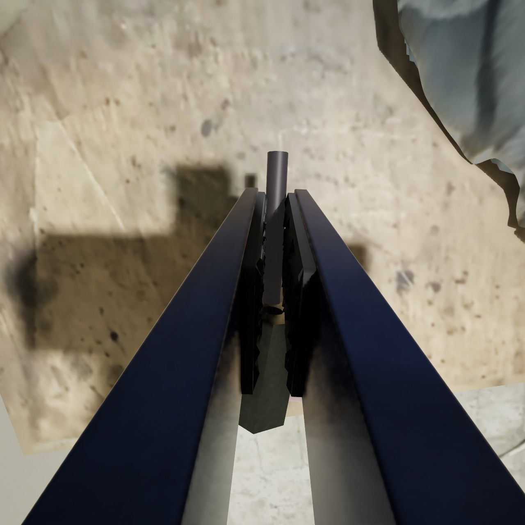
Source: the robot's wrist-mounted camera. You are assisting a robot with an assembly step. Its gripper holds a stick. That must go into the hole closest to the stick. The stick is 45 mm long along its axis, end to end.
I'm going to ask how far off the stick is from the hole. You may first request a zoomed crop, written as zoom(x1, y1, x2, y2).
zoom(220, 210, 370, 360)
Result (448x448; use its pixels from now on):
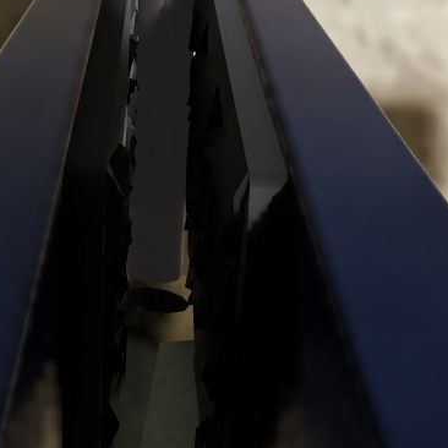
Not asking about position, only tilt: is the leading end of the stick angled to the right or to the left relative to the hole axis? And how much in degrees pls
right, 7 degrees
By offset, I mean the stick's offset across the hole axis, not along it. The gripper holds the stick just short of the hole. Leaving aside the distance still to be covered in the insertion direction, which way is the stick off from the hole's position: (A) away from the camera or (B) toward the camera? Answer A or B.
A
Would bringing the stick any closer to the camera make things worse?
No
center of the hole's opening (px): (157, 299)
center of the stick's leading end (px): (154, 273)
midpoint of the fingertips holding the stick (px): (162, 66)
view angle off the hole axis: 69 degrees
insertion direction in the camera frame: [-0.16, 0.96, 0.21]
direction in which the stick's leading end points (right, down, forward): [-0.03, 0.98, 0.21]
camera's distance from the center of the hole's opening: 9.0 cm
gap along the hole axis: 1.1 mm
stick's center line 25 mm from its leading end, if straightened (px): (195, 41)
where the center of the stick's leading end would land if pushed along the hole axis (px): (152, 283)
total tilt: 7 degrees
